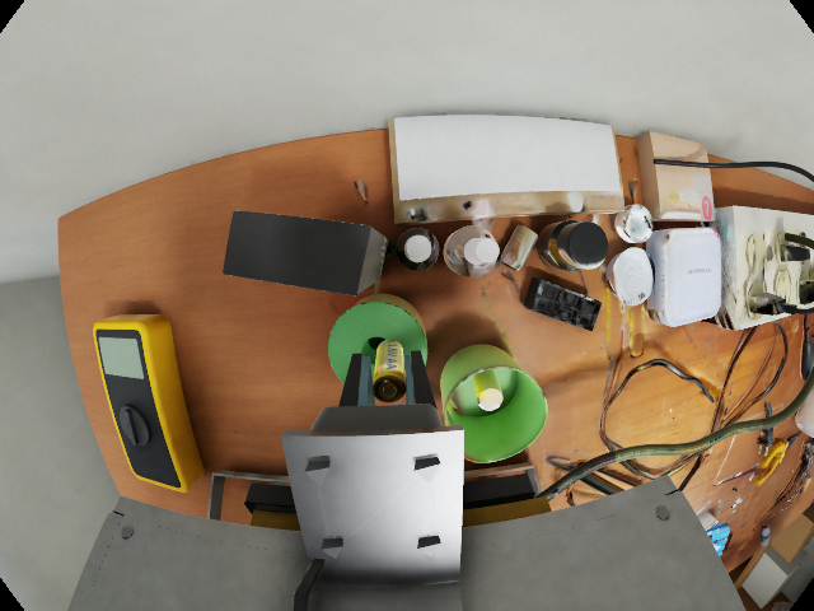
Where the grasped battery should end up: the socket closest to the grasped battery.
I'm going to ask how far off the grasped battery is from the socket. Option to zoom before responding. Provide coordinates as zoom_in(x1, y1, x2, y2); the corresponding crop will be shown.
zoom_in(320, 290, 450, 420)
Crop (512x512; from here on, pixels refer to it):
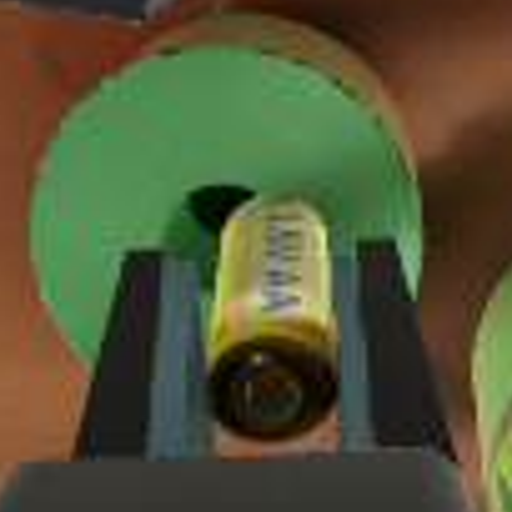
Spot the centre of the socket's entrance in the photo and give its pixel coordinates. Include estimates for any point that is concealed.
(222, 242)
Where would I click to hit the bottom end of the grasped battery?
(274, 241)
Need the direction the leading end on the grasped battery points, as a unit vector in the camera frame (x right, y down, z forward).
[-0.04, -0.24, 0.97]
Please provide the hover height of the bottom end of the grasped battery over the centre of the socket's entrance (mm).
4 mm
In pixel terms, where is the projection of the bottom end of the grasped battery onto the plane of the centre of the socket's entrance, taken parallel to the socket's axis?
(276, 233)
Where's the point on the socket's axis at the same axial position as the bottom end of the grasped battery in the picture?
(219, 250)
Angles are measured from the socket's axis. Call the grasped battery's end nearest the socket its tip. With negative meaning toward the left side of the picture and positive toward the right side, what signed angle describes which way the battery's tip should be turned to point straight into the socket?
+5°
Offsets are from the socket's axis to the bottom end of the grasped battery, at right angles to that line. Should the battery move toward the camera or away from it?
away
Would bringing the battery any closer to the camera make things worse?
Yes
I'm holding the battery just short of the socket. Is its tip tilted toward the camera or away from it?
Toward the camera.
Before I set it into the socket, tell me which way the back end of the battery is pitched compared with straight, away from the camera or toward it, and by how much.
Away from the camera by 4°
